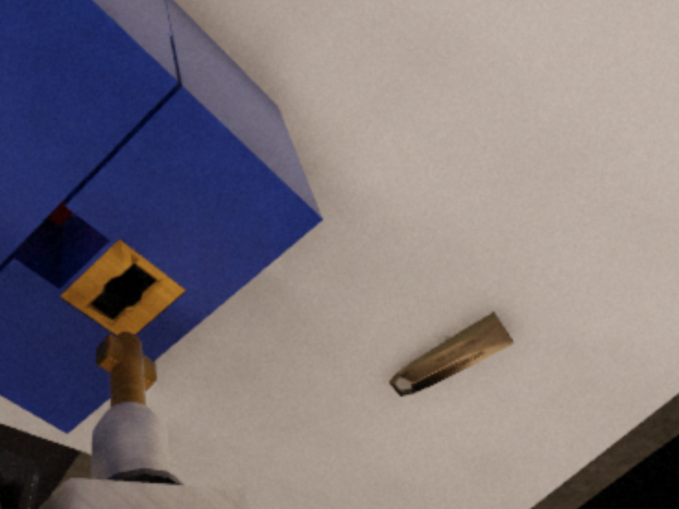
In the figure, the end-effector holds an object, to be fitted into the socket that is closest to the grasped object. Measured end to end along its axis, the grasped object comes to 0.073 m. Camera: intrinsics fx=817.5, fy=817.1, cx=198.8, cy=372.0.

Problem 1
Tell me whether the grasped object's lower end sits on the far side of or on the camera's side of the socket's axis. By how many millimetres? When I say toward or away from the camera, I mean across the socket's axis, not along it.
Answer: far side, 1 mm
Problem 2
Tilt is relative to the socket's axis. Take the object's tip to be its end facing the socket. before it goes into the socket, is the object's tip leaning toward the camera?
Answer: no
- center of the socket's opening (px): (123, 293)
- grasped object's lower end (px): (125, 337)
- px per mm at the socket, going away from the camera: 4.1
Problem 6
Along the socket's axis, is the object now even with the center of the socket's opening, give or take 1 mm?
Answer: no
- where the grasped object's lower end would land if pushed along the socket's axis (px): (123, 295)
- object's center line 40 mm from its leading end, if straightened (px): (131, 503)
